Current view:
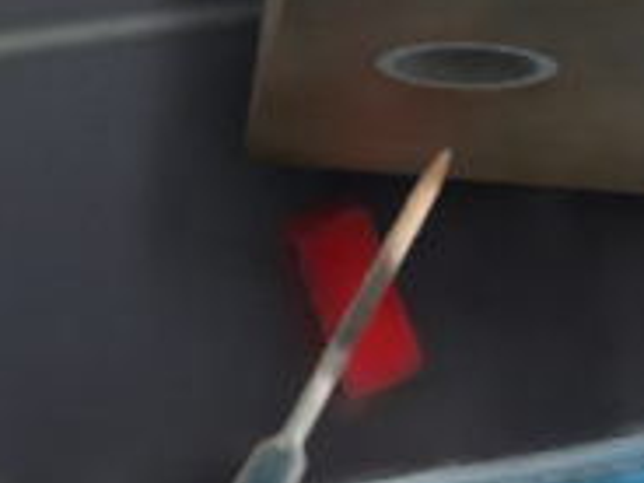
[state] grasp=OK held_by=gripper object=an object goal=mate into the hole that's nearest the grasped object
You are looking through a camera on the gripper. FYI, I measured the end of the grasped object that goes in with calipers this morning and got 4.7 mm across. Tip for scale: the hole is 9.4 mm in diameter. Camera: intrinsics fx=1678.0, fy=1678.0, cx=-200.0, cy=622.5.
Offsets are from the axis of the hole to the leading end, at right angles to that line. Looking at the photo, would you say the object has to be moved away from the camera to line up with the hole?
No
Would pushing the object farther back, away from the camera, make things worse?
Yes
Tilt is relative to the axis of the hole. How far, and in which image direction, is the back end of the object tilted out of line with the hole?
20° to the left
